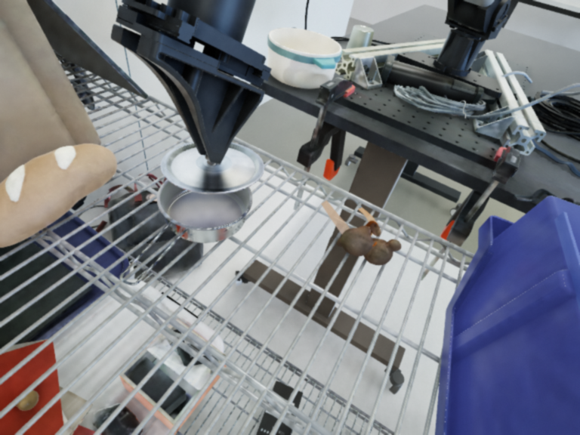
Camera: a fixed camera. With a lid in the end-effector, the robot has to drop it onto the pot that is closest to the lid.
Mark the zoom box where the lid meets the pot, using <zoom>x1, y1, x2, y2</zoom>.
<zoom>100, 60, 320, 280</zoom>
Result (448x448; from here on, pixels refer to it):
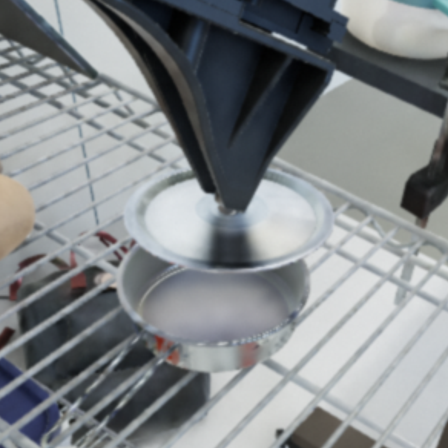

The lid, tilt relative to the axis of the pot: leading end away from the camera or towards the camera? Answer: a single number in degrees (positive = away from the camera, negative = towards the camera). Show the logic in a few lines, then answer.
If it were straight, the lid would be seen about 53° from end-on
It's seen about 58° from end-on
Its top leans 58 - 53 = 5° away from the camera, so its leading end points towards the camera
Answer: -5

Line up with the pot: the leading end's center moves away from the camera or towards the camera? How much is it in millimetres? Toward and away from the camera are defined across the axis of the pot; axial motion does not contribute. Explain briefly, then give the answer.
Leading end at (232, 217), pot at (216, 274)
Gap along the axis ≈ 35.7 mm
Pushed straight on, it lands at (232, 271)
Its miss has a component of 3.5 px away from the camera
Scale that way ≈ 1.28 px/mm
Offset = 3.5 / 1.28 = 2.7 mm
Answer: Towards, 2.7 mm

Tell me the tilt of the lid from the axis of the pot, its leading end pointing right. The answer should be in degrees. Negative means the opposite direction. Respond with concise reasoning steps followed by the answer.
Leading end at (232, 217)
10 mm back along its center line: (232, 199)
If it were straight, that would be at (232, 200)
The difference has a component of 0.4 px left
At about 2.14 px/mm, that's 0.4 / 2.14 = 0.2 mm
Its top leans asin(0.2 / 10) = 1° that way, so its leading end points right
Answer: +1

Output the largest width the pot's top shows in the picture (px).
194 px

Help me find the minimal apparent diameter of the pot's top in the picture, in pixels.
127 px

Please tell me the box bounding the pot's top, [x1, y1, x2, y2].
[116, 217, 310, 344]

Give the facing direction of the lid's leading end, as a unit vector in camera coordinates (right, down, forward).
[-0.13, 0.76, 0.64]

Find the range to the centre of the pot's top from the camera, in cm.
35.4 cm
